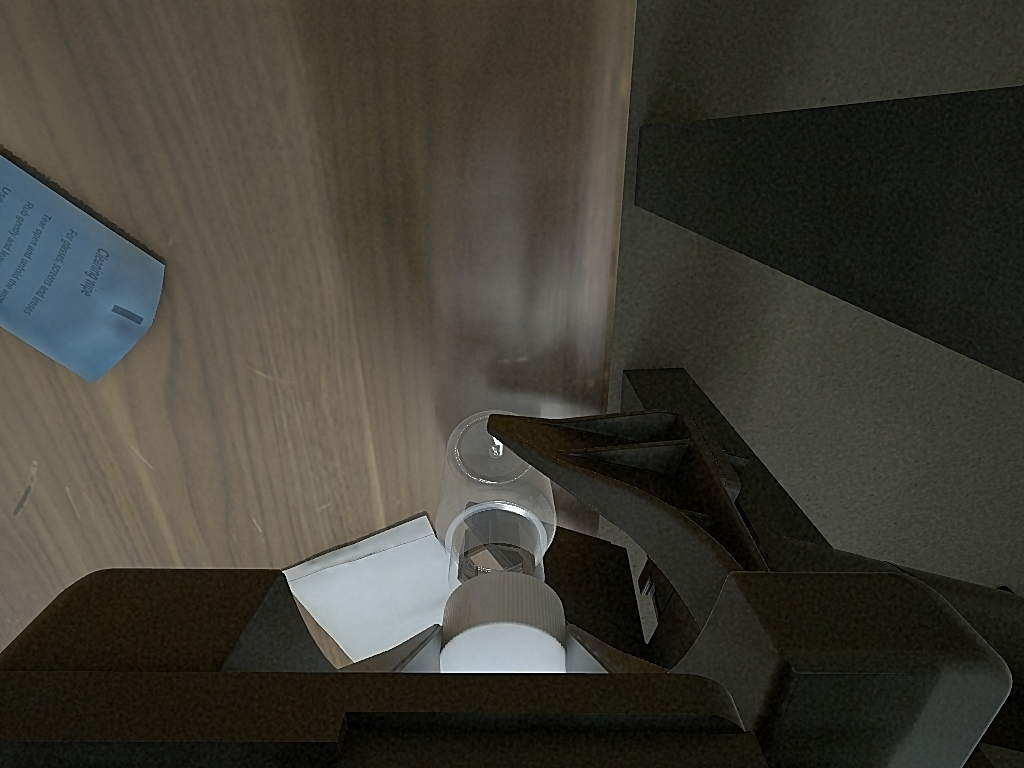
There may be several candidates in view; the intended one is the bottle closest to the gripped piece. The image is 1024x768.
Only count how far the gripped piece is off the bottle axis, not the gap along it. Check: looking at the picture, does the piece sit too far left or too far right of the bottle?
Too far right
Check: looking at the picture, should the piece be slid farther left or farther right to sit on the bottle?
Farther left
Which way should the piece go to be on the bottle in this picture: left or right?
left
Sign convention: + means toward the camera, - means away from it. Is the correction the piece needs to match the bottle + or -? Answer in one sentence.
The correction is +.
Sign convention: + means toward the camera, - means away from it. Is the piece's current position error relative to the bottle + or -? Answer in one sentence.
The error is -.
